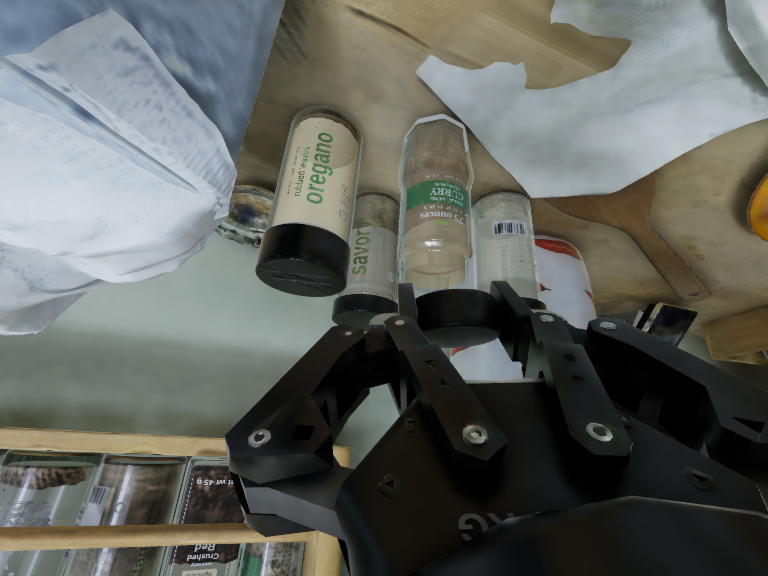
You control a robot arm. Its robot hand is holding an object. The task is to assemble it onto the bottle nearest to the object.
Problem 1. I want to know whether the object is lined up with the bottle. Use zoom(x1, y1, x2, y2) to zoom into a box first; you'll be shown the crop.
zoom(370, 210, 540, 380)
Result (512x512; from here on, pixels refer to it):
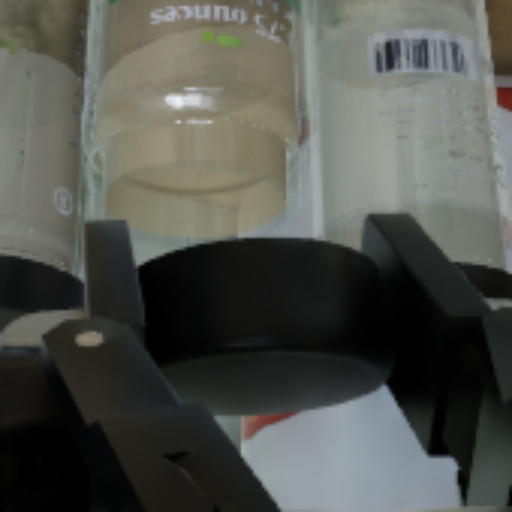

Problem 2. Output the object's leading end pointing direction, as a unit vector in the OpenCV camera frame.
[0.00, -0.92, 0.40]

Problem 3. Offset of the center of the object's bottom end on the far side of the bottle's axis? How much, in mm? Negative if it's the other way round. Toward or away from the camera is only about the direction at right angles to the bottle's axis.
-11.8

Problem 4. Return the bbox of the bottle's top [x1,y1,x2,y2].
[89, 163, 300, 252]

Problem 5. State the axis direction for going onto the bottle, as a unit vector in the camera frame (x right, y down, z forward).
[0.07, -0.91, 0.40]

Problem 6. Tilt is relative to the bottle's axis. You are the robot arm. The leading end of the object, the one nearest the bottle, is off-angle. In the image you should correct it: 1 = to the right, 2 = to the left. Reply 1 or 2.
1

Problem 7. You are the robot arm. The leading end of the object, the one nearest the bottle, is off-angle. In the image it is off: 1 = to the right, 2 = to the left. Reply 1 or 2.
2

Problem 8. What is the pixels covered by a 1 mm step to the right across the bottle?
5.7

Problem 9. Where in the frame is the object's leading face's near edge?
[250, 235]

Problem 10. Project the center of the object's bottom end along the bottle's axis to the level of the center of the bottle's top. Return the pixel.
[245, 182]

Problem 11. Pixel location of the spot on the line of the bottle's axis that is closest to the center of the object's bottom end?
[193, 309]

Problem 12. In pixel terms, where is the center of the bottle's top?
[194, 212]

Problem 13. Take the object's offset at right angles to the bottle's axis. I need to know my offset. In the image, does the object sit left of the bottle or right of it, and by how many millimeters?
Right of it, 8.8 mm

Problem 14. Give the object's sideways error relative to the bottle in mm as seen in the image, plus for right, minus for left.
+8.8 mm

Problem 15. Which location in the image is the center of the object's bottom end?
[246, 285]

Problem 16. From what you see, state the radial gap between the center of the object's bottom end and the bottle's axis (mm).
14.8 mm
